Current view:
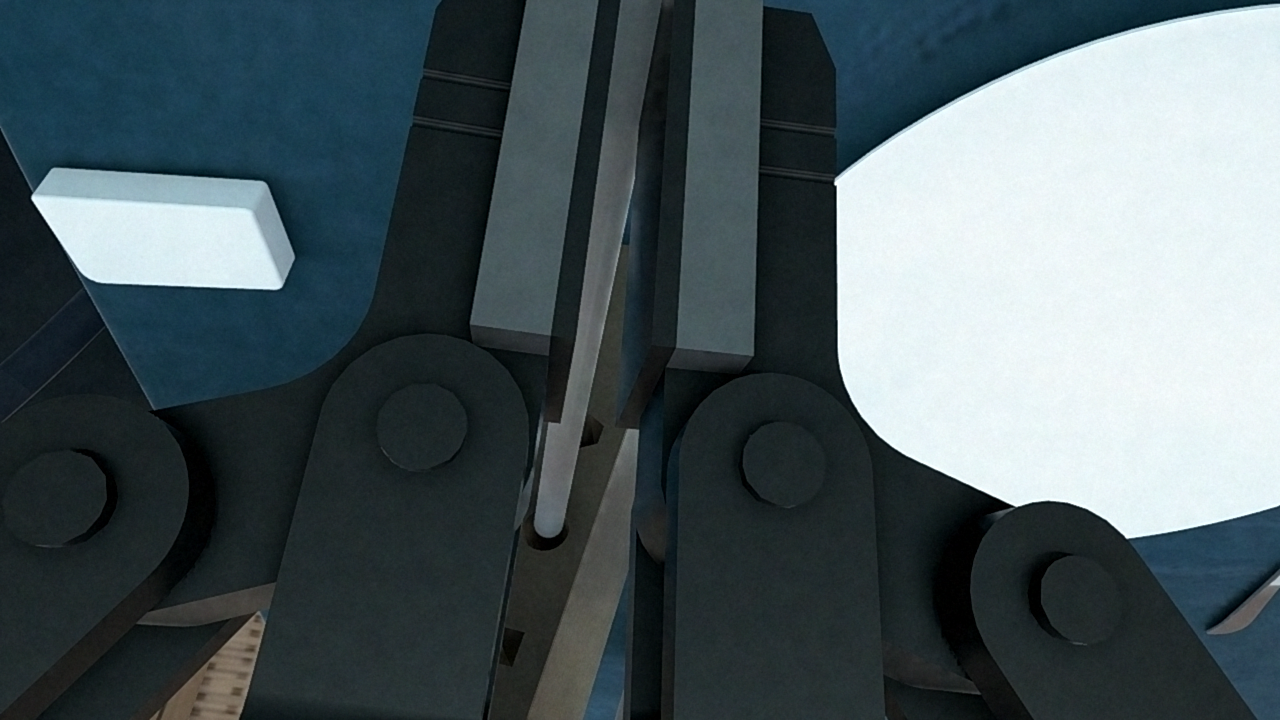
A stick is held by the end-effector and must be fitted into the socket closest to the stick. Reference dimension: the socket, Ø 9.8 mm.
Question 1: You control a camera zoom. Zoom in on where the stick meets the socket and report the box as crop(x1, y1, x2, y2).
crop(480, 440, 630, 590)
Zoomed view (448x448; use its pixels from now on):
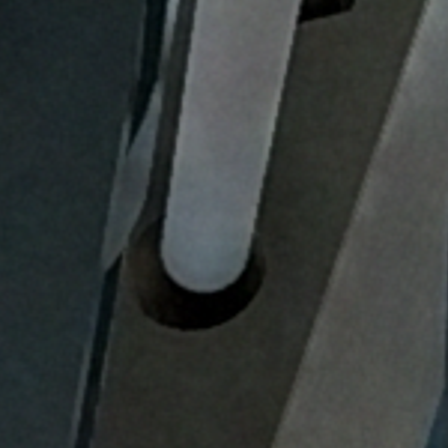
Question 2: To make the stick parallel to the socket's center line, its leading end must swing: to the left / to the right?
Right
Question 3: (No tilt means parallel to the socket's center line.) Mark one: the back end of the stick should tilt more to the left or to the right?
left
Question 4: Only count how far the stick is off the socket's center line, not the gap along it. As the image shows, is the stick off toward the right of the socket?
Yes
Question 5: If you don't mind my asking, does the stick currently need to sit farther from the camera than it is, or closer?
farther
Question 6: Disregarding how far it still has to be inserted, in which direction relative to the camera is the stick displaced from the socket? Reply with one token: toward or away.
toward
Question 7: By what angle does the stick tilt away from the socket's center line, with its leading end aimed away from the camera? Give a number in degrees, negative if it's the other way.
9
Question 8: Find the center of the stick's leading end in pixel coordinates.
(203, 255)
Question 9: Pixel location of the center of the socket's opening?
(196, 266)
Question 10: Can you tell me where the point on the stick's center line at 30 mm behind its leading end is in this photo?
(236, 67)
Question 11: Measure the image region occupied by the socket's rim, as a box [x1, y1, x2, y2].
[126, 203, 266, 331]
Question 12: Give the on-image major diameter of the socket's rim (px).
142 px
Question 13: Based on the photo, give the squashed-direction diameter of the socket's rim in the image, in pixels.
124 px
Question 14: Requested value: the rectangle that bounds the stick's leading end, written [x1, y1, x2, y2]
[161, 215, 246, 295]
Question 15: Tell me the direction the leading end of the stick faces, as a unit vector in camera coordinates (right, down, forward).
[-0.15, 0.53, 0.83]
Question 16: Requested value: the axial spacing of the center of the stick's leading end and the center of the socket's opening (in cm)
0.24 cm
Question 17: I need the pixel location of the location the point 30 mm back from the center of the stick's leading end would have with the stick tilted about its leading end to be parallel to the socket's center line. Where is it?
(140, 15)
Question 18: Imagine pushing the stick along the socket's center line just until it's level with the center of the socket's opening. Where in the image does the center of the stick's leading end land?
(208, 271)
